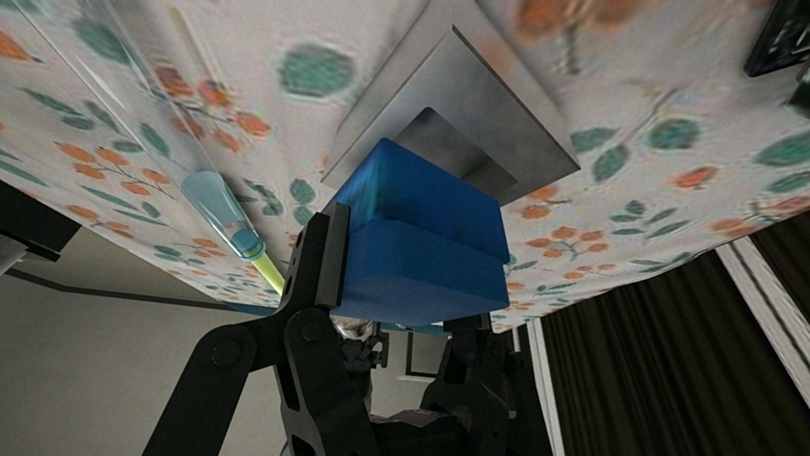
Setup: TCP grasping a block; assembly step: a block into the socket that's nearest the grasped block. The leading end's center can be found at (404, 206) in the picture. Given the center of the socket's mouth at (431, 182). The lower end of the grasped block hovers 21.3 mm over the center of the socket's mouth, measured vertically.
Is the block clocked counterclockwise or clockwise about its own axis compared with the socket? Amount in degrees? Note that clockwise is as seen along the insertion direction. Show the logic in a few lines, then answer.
Across its leading end, its midline runs from (344, 181) to (451, 226)
Matched to the socket, that would run from (345, 179) to (449, 227)
So it's rolled about 3° counterclockwise
Answer: 3° counterclockwise
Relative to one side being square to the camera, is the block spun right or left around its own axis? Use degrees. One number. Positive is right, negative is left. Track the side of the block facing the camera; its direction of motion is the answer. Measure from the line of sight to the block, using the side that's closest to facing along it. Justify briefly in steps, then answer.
Across its leading end, its midline runs from (344, 181) to (451, 226)
Square to the camera, that would run from (339, 205) to (470, 207)
So it's rolled about 35° right
Answer: 35
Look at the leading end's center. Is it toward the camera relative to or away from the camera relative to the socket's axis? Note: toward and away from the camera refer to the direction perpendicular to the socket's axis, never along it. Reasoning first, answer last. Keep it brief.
Leading end at (404, 206), socket at (431, 182)
Gap along the axis ≈ 21.3 mm
Pushed straight in, it lands at (407, 174)
Its miss has a component of 7.2 px toward the camera
Scale that way ≈ 1.27 px/mm
Offset = 7.2 / 1.27 = 5.7 mm
Answer: toward
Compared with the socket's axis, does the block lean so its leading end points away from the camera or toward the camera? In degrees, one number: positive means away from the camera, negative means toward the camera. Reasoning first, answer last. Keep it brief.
If it were straight, the block would be seen about 54° from end-on
It's seen about 56° from end-on
Its back end leans 56 - 54 = 2° away from the camera, so its leading end points toward the camera
Answer: -2
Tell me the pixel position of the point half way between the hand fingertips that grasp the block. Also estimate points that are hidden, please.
(405, 240)
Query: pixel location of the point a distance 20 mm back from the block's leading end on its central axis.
(404, 243)
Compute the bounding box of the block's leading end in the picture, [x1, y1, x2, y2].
[317, 133, 500, 246]
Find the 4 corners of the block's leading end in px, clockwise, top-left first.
(383, 133), (500, 199), (416, 246), (317, 213)
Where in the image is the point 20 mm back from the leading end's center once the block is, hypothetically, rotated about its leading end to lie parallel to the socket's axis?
(401, 242)
